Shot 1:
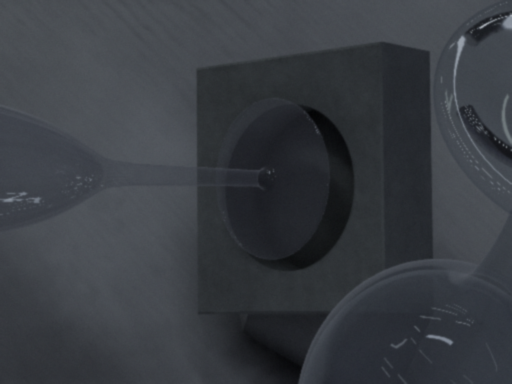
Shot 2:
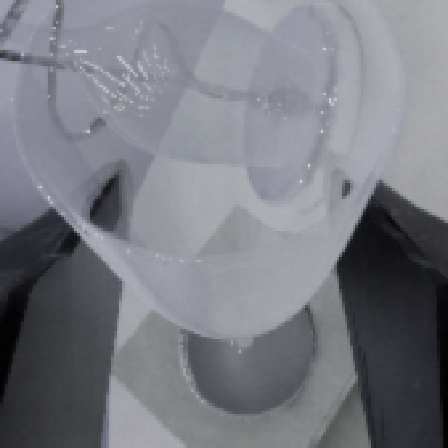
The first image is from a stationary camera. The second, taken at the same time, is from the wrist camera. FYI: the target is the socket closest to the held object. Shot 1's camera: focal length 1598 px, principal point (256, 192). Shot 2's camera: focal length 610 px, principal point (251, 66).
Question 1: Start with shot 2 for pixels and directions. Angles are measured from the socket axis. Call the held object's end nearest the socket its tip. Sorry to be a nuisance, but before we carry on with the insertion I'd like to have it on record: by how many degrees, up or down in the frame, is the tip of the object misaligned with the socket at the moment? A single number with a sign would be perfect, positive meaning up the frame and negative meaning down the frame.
+2.1°
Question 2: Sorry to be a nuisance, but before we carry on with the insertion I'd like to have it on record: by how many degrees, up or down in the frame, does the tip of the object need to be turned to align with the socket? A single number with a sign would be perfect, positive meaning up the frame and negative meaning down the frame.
-2.1°
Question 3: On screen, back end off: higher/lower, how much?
Lower, 2.1°
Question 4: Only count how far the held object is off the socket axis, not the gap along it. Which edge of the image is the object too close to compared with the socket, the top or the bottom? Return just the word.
bottom
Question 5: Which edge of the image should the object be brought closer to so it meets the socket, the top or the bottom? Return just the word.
top
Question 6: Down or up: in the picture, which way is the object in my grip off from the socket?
down
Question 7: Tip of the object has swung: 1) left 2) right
1
